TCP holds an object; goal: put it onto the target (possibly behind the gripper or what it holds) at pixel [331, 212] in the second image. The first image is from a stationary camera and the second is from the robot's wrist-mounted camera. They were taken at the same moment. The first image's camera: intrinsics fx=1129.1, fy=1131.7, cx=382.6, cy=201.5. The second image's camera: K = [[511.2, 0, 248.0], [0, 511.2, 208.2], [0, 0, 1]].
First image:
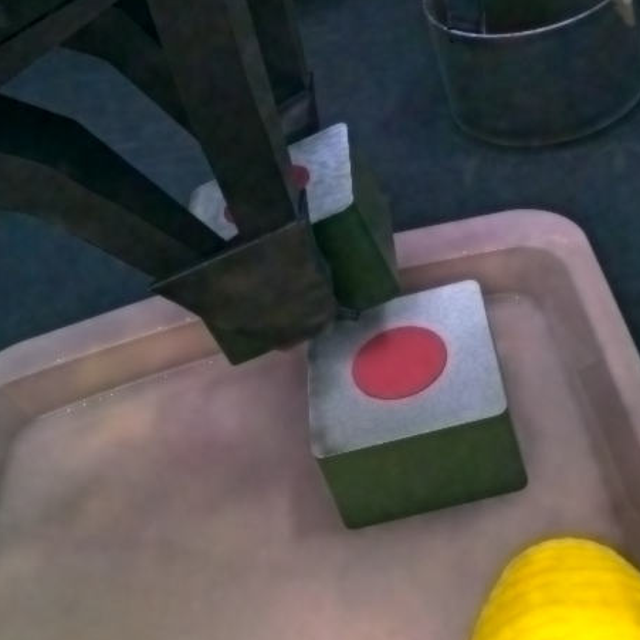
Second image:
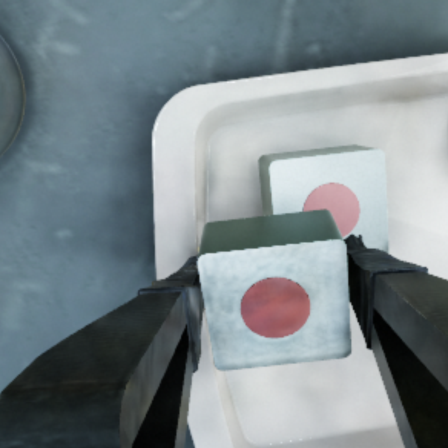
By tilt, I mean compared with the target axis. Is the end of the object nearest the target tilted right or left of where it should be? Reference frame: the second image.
right
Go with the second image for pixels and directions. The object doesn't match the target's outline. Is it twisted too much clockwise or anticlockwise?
anticlockwise
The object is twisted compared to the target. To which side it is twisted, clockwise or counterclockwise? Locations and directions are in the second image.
Counterclockwise
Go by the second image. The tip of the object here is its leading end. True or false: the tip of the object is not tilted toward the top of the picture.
False
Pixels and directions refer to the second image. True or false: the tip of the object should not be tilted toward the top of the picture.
True
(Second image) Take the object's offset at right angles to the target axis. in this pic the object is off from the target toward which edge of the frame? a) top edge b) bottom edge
b
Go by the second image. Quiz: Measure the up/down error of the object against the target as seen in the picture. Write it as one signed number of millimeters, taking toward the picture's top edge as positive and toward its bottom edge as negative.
-15.8 mm
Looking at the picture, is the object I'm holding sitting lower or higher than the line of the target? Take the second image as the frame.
lower
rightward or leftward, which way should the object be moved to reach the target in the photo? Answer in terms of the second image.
rightward
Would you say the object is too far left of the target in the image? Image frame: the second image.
Yes
